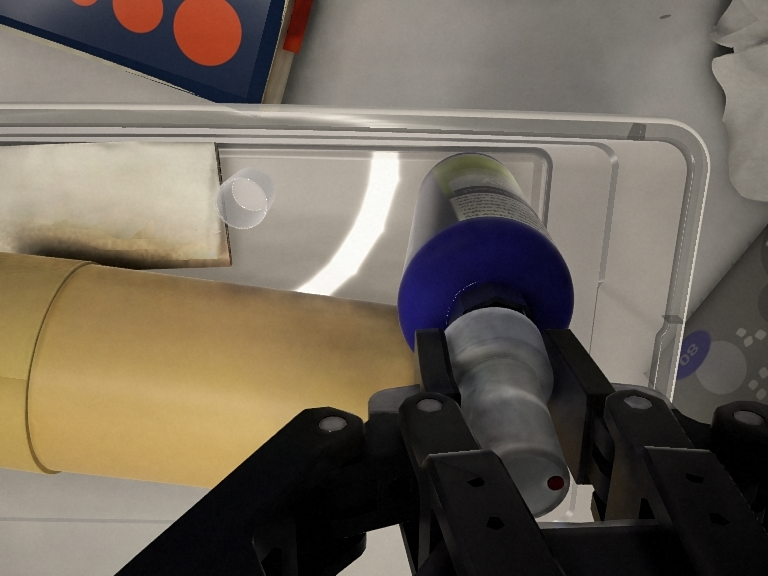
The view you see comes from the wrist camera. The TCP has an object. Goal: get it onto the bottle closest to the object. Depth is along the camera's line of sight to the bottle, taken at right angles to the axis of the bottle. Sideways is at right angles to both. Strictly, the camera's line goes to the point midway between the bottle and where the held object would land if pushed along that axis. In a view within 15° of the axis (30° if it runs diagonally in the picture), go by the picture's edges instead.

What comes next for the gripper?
Tilt the object's tail end 8 degrees to the near side, pivoting on its leading end. Move the object 3.3 mm right and 2.6 mm to the near side. Then guide it straight on.
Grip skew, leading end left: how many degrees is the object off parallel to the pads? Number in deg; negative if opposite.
0
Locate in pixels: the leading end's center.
(489, 353)
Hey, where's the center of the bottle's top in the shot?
(496, 337)
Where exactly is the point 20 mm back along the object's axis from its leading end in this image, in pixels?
(504, 400)
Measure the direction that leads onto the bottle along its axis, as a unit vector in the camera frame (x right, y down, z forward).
[0.00, -0.33, 0.95]
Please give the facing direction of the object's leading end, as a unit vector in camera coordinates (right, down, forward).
[-0.03, -0.45, 0.89]
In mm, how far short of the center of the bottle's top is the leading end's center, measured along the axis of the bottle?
2.2 mm
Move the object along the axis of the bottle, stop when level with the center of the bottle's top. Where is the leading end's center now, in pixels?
(487, 350)
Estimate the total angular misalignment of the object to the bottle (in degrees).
8
